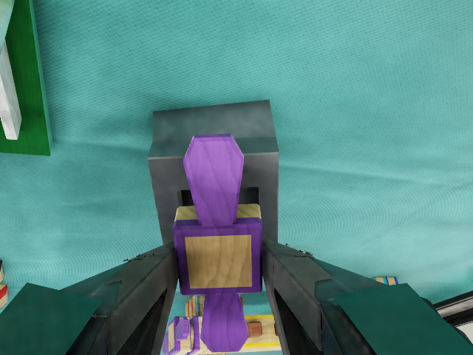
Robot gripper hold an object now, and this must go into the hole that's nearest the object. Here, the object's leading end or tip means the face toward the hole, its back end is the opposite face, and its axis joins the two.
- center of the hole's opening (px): (220, 221)
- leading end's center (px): (220, 237)
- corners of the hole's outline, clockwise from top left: (176, 190), (259, 187), (260, 249), (185, 252)
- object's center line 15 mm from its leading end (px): (219, 261)
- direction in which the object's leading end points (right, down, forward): [-0.02, -0.44, 0.90]
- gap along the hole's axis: 18.1 mm
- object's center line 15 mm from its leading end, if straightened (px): (219, 264)
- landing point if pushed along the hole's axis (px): (221, 210)

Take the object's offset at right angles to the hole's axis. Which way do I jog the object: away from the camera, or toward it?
away

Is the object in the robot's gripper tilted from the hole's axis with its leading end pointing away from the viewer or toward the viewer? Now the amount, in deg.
away, 6 deg

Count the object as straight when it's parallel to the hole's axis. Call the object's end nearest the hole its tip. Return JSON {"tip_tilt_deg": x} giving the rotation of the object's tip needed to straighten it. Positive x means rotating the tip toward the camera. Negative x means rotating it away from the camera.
{"tip_tilt_deg": 6}
